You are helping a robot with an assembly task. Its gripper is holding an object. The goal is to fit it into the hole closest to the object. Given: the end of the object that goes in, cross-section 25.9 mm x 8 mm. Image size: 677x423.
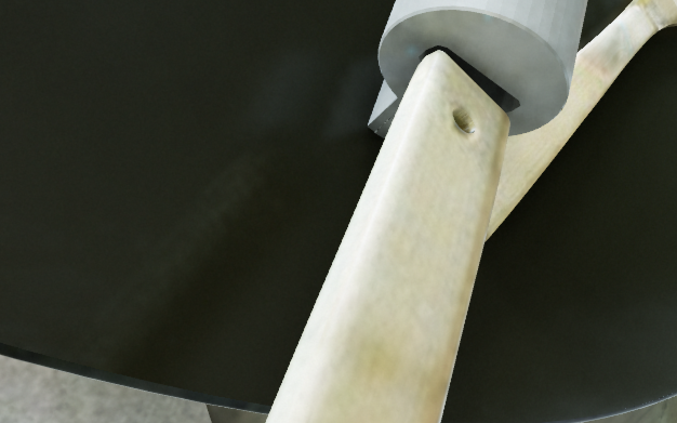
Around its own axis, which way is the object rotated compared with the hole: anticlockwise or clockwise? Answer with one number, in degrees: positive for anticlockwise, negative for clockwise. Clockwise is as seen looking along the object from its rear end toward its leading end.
0
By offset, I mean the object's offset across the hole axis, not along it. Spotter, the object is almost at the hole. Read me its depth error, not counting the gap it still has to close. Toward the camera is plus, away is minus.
+4 mm
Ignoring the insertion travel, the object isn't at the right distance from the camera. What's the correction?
Move it farther from the camera.
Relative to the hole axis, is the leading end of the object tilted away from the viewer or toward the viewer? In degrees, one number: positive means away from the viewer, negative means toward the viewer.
18
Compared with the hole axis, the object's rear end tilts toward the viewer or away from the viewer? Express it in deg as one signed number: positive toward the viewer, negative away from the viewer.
18
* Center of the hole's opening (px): [470, 82]
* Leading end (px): [467, 88]
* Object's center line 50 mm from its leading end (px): [410, 249]
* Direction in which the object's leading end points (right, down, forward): [0.25, -0.72, 0.65]
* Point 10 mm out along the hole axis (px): [460, 115]
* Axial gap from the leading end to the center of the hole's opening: 5 mm
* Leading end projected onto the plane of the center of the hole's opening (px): [472, 72]
